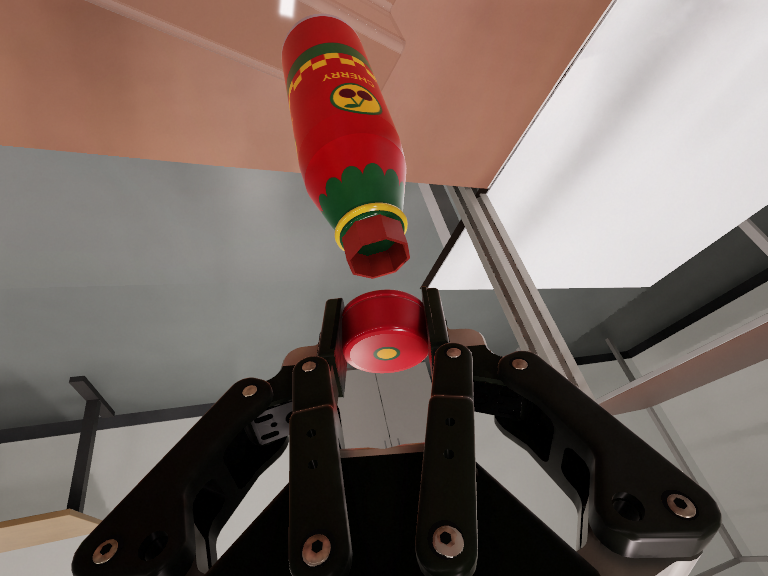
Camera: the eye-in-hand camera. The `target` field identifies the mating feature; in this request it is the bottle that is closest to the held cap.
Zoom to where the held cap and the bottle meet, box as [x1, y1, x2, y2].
[260, 180, 470, 390]
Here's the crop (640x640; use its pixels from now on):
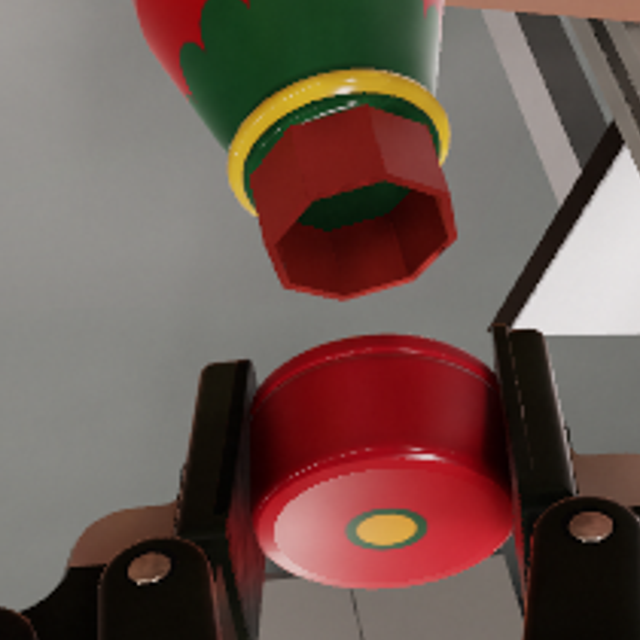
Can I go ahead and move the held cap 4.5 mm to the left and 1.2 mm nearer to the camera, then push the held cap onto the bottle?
Not yet. That move goes the wrong way. Tilt the held cap's back end 8° to the right and 8° further from the camera, pivoting on its leading end. Shift the held cap 4.5 mm to the right and 1.2 mm nearer to the camera. Then guide it straight on.
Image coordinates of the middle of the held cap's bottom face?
[377, 411]
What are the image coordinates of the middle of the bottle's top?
[363, 241]
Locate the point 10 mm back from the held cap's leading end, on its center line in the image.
[382, 471]
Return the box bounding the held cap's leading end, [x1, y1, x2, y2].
[248, 328, 505, 480]
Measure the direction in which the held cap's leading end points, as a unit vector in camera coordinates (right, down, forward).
[-0.06, -0.77, 0.64]
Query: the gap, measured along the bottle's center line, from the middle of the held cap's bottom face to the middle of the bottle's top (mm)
27.9
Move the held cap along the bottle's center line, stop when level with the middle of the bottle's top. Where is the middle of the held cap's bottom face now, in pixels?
[336, 254]
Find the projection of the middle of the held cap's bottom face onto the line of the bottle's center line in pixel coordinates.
[407, 398]
